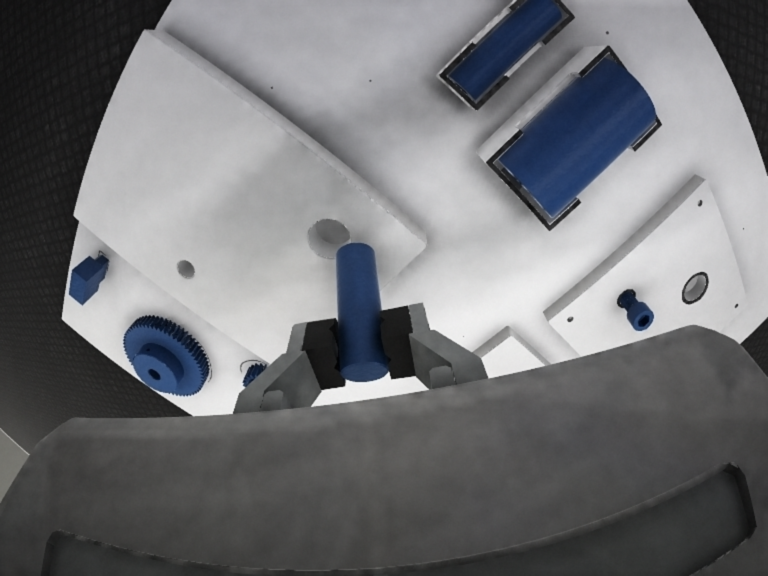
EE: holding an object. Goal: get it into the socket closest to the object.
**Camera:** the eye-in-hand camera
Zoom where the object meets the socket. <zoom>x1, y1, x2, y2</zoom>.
<zoom>240, 170, 470, 400</zoom>
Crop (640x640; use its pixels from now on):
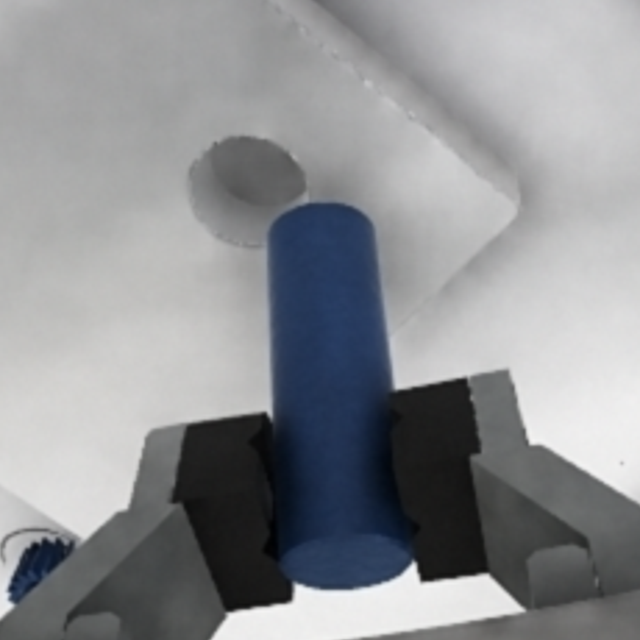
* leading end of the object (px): (321, 237)
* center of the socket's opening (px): (247, 193)
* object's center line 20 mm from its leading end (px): (330, 355)
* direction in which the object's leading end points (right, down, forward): [-0.10, -0.81, 0.58]
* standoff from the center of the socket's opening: 6.9 mm
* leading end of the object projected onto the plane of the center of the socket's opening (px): (326, 215)
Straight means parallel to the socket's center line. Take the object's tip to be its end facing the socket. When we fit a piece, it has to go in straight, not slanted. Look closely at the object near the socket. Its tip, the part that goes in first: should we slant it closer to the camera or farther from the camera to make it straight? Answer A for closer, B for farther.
B
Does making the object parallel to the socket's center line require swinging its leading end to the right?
yes
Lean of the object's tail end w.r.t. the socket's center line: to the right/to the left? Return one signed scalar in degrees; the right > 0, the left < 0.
15
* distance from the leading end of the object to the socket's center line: 11.9 mm
